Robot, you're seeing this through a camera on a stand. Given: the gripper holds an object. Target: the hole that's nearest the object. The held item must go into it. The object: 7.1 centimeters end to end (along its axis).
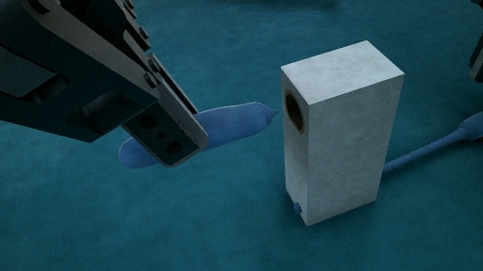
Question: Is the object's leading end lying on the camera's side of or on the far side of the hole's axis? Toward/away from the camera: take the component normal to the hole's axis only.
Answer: Camera's side

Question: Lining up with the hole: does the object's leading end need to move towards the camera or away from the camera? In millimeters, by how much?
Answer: 4 mm away

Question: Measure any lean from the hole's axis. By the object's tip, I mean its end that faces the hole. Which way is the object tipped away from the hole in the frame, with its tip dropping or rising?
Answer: dropping

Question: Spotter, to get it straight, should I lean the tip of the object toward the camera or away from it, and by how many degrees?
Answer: Away from the camera, 4.9°

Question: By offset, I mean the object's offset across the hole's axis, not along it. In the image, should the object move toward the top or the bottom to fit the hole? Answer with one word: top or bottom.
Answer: bottom

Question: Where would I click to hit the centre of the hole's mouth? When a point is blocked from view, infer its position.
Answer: (294, 112)

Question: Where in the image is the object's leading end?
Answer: (279, 111)

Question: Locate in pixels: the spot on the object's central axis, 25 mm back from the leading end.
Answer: (224, 126)

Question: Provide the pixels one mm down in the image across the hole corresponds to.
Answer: 2.2

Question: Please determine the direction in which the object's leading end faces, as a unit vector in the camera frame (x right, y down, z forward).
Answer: [0.96, -0.26, 0.08]

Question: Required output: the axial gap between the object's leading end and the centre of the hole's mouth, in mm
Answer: 7

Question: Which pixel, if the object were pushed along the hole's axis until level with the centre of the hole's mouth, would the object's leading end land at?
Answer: (294, 106)
